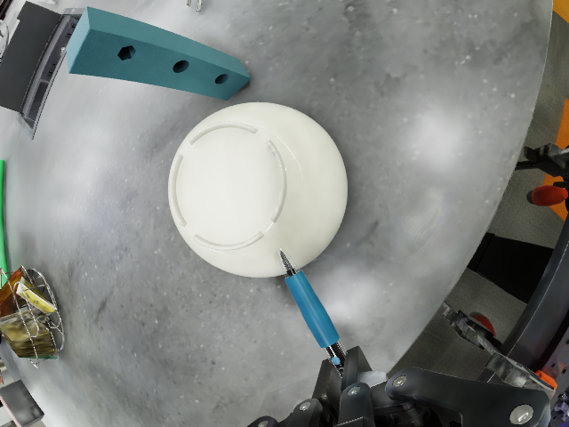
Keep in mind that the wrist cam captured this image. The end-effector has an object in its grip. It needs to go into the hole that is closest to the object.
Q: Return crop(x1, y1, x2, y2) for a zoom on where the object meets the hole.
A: crop(100, 0, 430, 330)
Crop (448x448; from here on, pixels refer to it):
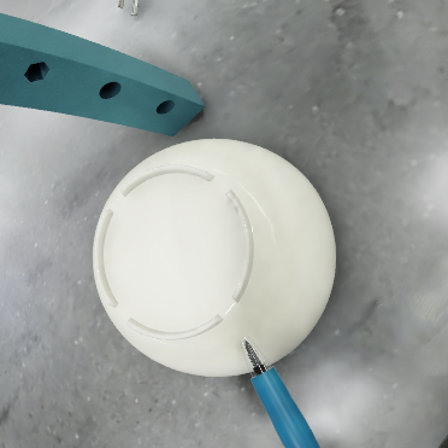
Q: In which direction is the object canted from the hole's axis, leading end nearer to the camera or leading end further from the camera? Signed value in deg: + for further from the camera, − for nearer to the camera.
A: 4
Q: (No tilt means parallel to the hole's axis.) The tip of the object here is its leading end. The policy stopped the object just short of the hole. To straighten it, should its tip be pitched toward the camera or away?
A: Its tip should be pitched toward the camera.
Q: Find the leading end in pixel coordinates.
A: (243, 337)
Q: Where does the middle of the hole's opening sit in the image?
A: (110, 90)
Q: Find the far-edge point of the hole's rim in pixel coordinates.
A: (113, 96)
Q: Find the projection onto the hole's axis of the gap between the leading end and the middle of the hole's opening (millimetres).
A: 123.7 mm
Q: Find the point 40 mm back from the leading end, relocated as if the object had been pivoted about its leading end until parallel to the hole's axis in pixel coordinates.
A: (294, 430)
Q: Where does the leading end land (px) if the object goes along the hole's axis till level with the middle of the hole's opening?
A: (115, 91)
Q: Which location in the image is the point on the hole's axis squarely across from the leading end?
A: (238, 340)
